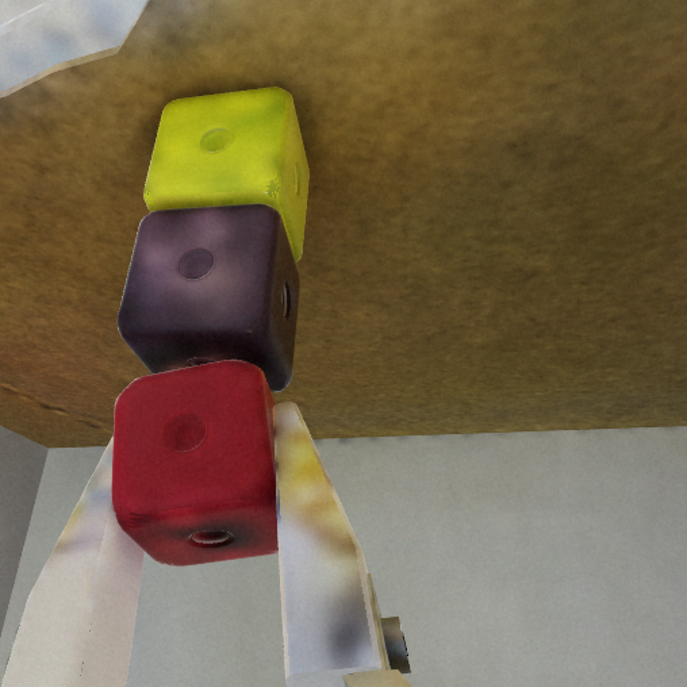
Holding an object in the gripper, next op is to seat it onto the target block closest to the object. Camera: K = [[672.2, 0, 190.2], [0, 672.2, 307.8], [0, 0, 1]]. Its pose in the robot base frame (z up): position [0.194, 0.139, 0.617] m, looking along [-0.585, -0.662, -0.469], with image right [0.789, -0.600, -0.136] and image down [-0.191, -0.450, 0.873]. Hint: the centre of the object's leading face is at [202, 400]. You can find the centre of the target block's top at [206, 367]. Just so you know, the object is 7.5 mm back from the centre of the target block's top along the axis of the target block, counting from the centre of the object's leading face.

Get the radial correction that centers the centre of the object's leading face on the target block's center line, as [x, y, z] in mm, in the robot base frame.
[1.1, 1.6, 0.0]
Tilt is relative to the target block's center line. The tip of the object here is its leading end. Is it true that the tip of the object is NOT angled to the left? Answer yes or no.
no
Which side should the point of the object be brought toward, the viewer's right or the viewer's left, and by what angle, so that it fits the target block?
The viewer's right, 10°
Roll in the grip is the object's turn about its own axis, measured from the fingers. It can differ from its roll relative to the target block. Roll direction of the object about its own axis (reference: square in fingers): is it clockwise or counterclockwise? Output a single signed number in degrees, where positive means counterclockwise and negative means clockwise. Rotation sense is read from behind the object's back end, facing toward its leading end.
-1
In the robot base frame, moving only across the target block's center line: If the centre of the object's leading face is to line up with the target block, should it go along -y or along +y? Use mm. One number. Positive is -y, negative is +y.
-2
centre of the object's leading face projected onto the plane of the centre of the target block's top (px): [206, 370]
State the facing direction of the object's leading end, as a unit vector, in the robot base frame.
[-0.25, -0.04, -0.97]
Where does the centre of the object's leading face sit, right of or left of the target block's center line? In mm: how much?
0 mm
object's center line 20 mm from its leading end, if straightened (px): [191, 484]
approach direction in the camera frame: [0.14, -0.87, 0.47]
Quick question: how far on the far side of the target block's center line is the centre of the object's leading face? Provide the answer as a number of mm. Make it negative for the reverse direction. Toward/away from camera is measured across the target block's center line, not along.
+2
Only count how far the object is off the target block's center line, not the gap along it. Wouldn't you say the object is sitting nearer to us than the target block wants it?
No
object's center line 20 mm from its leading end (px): [207, 479]
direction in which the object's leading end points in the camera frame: [-0.04, -0.78, 0.63]
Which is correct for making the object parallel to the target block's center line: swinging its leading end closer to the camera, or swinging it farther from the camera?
closer
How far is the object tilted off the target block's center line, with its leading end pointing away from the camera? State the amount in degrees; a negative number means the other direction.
+11
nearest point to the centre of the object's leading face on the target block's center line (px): [202, 397]
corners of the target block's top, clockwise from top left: [115, 336], [260, 334], [289, 395], [164, 393]
